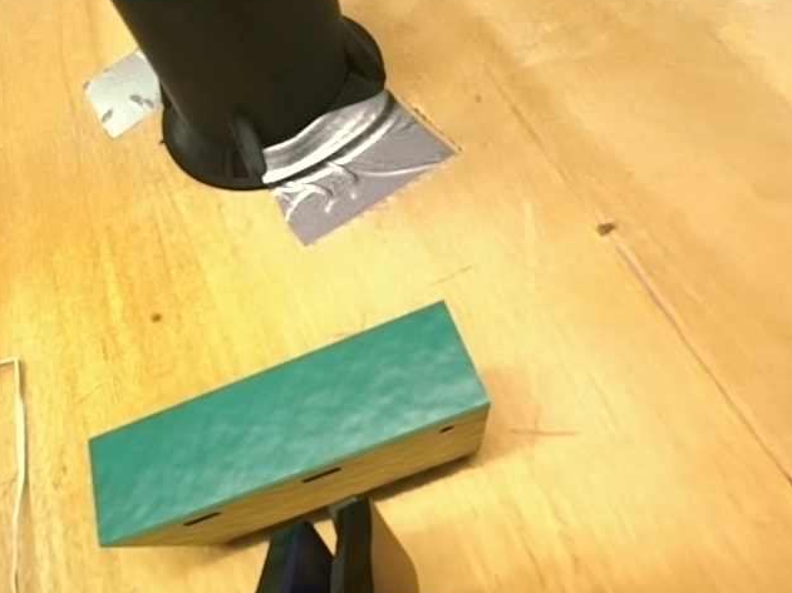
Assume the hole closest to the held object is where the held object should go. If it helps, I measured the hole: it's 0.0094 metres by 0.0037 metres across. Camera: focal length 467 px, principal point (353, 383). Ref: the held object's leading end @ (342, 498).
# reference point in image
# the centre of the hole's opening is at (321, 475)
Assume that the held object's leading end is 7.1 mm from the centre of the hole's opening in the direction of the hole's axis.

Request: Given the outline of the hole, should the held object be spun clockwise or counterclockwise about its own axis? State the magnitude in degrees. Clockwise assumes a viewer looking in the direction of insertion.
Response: Clockwise, 22.5°
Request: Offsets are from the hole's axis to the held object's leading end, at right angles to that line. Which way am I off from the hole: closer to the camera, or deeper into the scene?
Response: Closer to the camera.
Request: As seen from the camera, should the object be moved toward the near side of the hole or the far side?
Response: far
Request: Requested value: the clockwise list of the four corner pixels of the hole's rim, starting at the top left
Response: (299, 481), (338, 467), (342, 469), (305, 483)
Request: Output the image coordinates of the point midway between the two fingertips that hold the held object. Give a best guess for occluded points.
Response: (347, 552)
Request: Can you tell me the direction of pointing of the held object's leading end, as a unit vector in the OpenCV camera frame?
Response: [-0.29, -0.87, 0.39]
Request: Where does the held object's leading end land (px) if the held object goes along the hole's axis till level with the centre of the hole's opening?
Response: (333, 467)
